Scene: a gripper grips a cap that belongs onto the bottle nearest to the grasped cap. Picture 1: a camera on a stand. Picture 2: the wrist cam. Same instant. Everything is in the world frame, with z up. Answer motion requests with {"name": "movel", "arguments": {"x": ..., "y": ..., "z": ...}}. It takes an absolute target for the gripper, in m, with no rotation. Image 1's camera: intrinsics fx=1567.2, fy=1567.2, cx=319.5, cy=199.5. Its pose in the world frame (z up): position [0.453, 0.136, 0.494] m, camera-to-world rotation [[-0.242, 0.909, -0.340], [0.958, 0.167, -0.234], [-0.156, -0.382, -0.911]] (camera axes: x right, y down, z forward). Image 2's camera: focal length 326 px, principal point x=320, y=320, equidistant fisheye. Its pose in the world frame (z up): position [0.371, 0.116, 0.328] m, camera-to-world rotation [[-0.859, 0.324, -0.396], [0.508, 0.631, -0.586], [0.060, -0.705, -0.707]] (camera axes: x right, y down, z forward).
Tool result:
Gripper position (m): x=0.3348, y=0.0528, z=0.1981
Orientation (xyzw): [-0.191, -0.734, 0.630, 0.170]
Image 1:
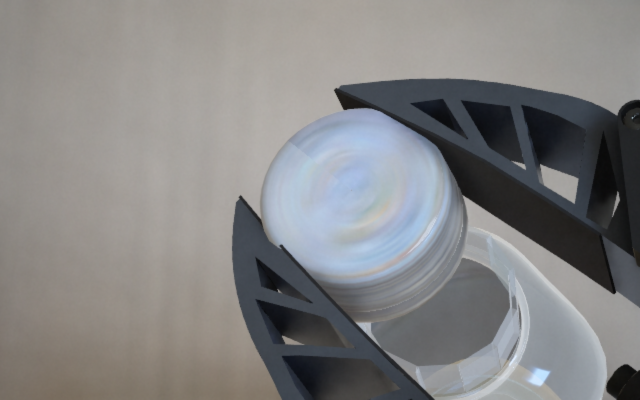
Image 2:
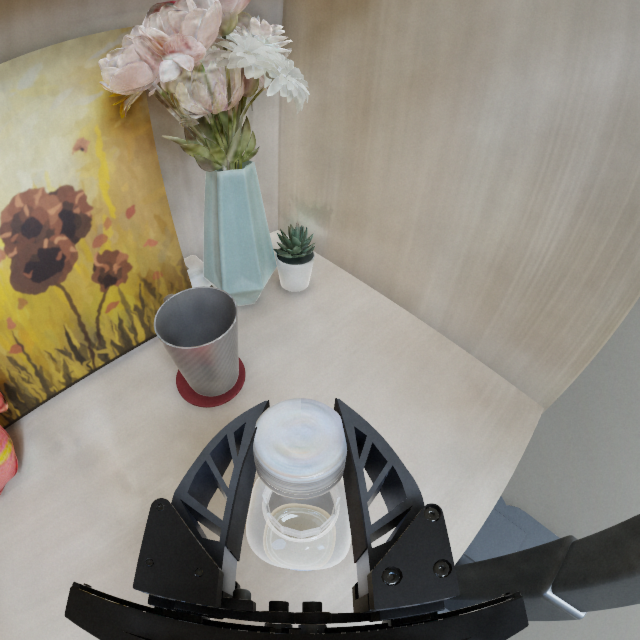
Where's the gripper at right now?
x=0.3348, y=0.0528, z=0.1981

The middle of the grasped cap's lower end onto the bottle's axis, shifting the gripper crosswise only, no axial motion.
{"name": "movel", "arguments": {"x": 0.3421, "y": 0.0670, "z": 0.1981}}
